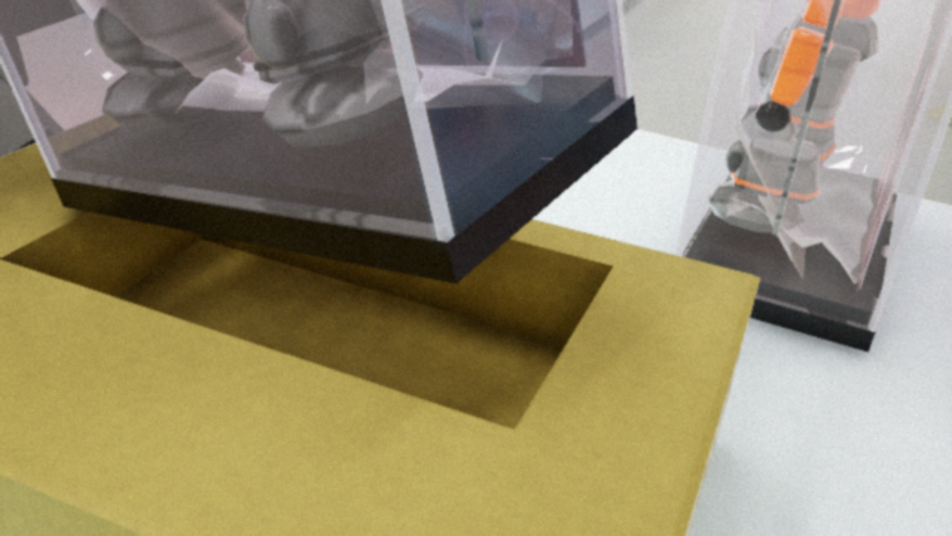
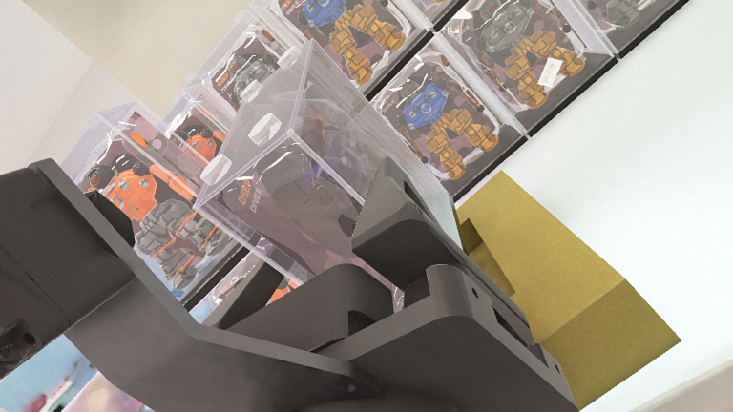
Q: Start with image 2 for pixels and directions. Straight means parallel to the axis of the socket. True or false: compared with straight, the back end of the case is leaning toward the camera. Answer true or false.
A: true

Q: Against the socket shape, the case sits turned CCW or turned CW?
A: CW

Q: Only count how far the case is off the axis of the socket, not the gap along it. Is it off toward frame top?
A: No

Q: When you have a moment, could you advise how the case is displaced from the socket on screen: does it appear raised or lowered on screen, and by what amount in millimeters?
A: Lowered, 5.8 mm

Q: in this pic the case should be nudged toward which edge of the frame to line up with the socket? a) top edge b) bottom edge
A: a
